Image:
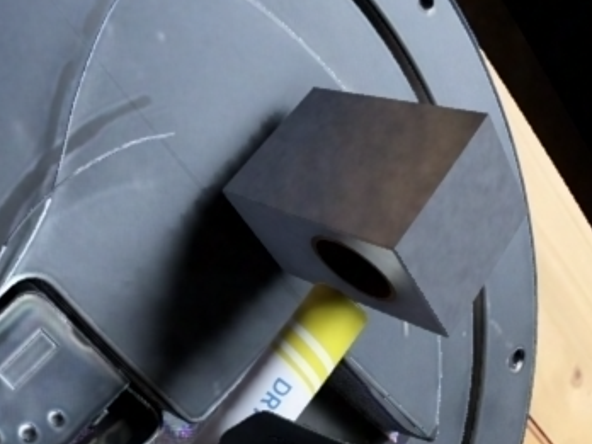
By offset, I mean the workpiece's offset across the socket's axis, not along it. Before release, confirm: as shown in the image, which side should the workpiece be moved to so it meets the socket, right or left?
Left

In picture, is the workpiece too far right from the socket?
Yes

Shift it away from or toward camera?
Toward

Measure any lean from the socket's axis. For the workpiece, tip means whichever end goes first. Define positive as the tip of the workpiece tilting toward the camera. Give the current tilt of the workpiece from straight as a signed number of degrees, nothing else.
3

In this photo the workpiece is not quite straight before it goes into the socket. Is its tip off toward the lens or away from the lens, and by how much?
Toward the lens, 3°
